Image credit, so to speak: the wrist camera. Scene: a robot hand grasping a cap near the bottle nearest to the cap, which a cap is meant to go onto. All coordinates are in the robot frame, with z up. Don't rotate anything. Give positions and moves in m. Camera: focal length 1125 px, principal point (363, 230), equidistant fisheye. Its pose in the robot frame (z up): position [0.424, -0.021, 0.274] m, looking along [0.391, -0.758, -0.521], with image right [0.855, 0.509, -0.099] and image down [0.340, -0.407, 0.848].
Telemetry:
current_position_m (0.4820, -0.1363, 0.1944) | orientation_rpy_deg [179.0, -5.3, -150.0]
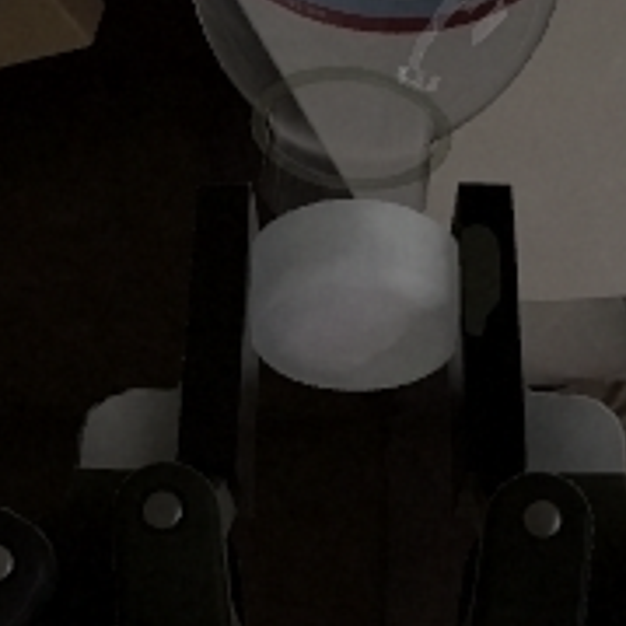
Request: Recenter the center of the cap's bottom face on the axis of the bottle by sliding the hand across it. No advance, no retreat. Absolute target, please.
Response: (0.4783, -0.1351, 0.1944)
